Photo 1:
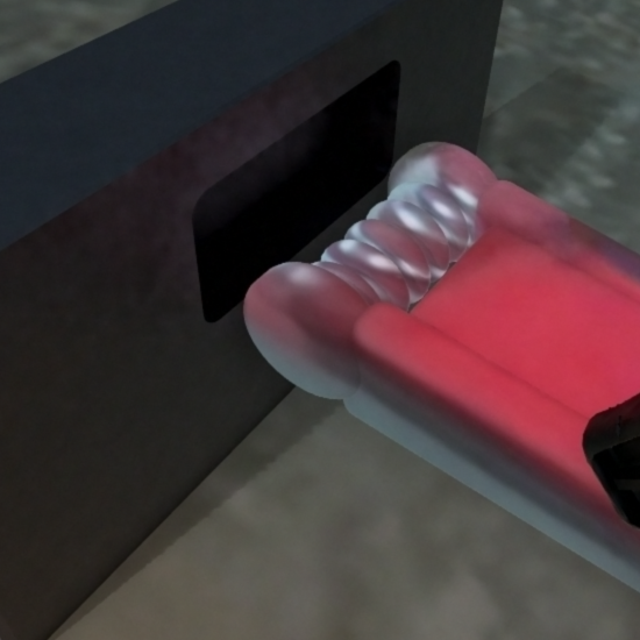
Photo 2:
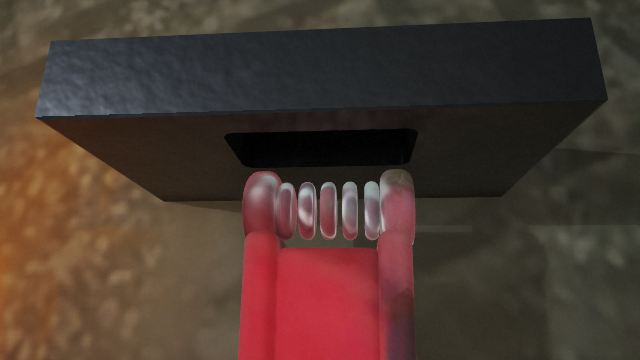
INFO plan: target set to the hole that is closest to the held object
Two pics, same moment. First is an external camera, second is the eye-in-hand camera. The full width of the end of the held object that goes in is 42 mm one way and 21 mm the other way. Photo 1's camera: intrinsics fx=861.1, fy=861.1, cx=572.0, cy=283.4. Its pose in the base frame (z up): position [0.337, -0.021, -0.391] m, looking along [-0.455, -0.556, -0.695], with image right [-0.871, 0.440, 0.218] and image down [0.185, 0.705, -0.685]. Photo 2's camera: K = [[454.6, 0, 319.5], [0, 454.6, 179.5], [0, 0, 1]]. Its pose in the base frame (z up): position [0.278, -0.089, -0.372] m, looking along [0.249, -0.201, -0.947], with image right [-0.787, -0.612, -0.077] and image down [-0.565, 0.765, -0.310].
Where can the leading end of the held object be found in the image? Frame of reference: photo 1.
(330, 228)
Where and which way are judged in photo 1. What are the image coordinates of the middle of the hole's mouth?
(309, 184)
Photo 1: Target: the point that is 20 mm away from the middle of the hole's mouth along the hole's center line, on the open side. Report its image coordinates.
(426, 244)
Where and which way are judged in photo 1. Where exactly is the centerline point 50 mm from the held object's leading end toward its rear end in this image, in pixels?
(613, 394)
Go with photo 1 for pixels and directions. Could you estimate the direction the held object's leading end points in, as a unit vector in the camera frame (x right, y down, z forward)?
[-0.86, -0.49, 0.13]
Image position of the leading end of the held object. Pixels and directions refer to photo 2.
(330, 171)
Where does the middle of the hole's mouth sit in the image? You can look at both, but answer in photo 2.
(322, 150)
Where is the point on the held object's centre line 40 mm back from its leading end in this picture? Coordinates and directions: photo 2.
(328, 331)
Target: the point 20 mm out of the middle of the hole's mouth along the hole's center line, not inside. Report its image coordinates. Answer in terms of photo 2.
(321, 229)
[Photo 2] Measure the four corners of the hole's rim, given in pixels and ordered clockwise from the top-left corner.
(220, 133), (420, 128), (408, 165), (245, 168)
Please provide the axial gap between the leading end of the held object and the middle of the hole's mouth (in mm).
2.8 mm
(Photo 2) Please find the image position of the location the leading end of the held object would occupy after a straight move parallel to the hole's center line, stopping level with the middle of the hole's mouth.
(330, 161)
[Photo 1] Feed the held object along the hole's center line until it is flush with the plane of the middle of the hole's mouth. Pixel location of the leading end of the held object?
(315, 220)
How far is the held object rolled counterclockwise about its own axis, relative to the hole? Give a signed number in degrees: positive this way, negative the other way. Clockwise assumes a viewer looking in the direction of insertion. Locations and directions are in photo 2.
1
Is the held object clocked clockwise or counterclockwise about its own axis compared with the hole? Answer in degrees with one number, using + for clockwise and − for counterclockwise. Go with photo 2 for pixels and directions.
-1
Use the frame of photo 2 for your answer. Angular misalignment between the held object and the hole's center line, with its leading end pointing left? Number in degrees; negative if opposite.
0
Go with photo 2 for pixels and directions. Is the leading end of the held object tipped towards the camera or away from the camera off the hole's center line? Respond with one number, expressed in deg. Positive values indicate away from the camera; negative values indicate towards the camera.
-3
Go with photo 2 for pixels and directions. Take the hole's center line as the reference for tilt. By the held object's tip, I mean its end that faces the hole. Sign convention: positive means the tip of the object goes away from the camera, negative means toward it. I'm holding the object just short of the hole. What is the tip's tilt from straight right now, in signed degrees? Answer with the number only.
-3
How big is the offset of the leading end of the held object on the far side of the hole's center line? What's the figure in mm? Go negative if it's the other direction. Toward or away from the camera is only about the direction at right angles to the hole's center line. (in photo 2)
8.1
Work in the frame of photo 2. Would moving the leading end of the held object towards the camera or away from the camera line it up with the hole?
towards
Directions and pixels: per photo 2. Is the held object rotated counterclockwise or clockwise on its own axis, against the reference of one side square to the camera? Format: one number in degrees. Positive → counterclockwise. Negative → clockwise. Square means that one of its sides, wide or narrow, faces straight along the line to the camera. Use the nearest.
5
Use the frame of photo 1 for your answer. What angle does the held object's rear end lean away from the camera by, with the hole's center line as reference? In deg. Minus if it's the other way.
2
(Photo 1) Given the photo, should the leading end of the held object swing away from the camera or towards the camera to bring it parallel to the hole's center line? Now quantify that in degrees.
away, 2°
